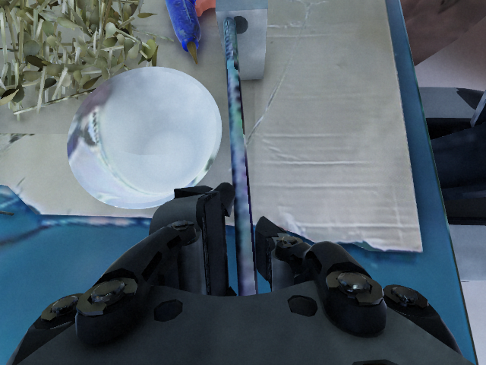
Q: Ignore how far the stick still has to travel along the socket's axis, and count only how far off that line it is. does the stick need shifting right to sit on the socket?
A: yes

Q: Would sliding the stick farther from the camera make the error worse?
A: No

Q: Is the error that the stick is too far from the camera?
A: No

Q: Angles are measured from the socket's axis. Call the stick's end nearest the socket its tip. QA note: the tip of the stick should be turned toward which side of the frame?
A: Right

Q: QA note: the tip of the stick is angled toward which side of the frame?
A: Left

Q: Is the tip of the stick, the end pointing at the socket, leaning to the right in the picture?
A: No

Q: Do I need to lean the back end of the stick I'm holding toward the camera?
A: No.

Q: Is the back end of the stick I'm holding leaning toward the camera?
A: Yes.
